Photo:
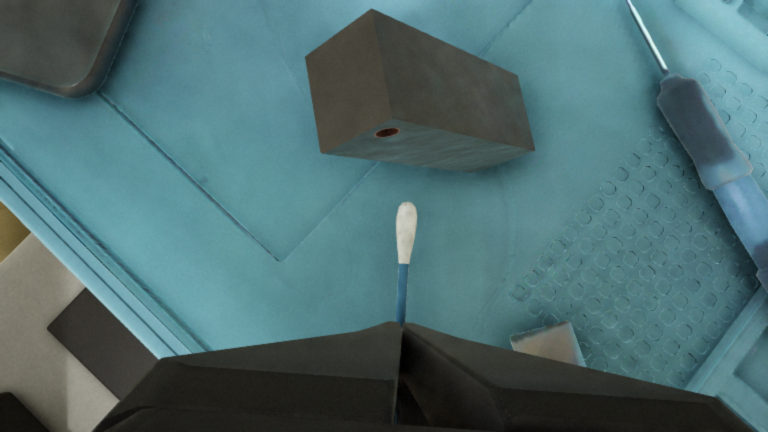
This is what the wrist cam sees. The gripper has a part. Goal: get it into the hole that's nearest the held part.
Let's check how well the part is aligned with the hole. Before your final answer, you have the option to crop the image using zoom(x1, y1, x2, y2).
zoom(270, 50, 520, 300)
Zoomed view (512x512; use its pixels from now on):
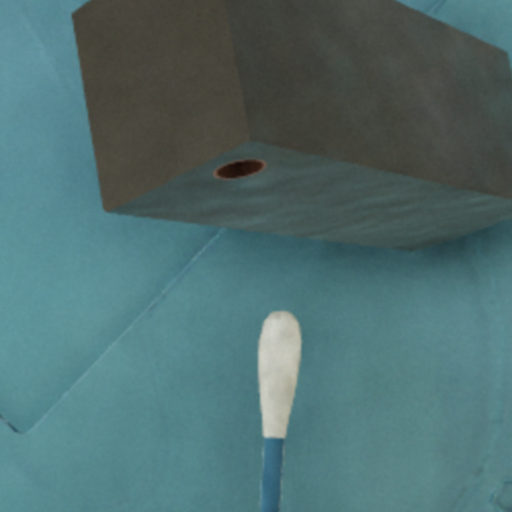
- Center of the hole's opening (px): (239, 169)
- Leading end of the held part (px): (282, 310)
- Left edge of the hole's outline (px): (215, 174)
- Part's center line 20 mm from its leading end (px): (270, 488)
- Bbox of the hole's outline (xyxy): [216, 160, 263, 178]
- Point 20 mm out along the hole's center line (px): (271, 339)
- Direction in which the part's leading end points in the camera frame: [0.07, -0.98, 0.17]
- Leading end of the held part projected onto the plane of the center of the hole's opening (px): (255, 172)
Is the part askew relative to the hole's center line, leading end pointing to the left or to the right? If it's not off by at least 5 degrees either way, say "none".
Right
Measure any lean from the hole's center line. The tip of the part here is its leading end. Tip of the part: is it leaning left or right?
Right.
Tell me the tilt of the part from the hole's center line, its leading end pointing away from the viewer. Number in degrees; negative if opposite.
1.6
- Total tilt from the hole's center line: 14.2 degrees
